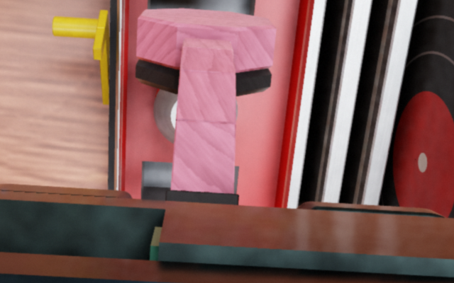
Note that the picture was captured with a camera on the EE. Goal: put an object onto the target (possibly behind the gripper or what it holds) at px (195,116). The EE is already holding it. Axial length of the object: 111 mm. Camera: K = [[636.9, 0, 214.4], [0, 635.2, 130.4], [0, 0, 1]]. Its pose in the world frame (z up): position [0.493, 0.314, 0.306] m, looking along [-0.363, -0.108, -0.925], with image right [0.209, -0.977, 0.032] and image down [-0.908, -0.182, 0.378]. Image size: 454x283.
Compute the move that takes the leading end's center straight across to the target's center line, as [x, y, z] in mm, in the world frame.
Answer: [-0.1, 0.2, 0.0]
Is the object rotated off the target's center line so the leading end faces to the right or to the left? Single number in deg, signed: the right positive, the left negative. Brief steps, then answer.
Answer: Leading end at (196, 150)
30 mm back along its center line: (196, 178)
If it were straight, that would be at (197, 185)
The difference has a component of 0.8 px to the left
At about 2.92 px/mm, that's 0.8 / 2.92 = 0.3 mm
Its tail end leans asin(0.3 / 30) = 1° that way, so its leading end points to the right
Answer: 1
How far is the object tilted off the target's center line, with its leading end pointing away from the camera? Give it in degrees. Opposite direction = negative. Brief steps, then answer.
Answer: If it were straight, the object would be seen about 24° from end-on
It's seen about 19° from end-on
Its tail end leans 24 - 19 = 5° nearer to the camera, so its leading end points further from the camera
Answer: 5
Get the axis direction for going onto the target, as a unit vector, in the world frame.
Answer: [0.00, 0.00, -1.00]
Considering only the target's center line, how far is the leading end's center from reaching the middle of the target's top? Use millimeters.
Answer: 36.7 mm
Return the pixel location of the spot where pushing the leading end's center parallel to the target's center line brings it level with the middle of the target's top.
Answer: (196, 116)
